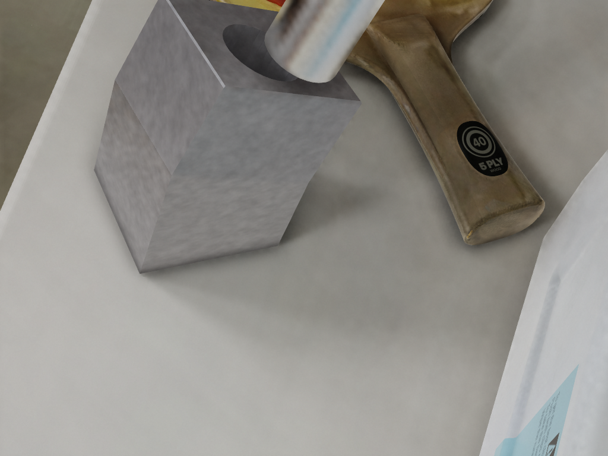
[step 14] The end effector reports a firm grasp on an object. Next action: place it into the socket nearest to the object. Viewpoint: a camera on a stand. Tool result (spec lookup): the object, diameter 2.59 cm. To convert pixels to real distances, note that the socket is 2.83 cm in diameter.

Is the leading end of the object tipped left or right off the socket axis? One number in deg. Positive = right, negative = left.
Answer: 0.0
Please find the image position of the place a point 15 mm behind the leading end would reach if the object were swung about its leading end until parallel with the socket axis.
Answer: (321, 21)
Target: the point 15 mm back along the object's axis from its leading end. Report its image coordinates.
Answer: (321, 22)
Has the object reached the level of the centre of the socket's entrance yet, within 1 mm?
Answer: No
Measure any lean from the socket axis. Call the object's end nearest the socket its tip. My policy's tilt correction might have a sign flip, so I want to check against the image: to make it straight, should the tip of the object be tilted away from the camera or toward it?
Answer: The tip should be tilted toward the camera.
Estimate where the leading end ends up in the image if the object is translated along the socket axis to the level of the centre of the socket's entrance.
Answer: (289, 71)
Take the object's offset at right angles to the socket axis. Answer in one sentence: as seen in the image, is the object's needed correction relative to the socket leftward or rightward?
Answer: Its needed correction is leftward.
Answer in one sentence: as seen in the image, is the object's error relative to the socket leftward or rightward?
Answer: Its error is rightward.
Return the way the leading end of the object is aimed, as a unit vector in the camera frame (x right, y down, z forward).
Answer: [-0.48, 0.69, 0.55]
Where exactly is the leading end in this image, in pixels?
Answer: (298, 58)
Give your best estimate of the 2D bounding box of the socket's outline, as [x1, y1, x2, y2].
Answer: [222, 24, 300, 81]
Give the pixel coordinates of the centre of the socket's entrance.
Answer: (262, 52)
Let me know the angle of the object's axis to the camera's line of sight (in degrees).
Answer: 62.5
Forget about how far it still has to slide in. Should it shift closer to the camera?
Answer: No
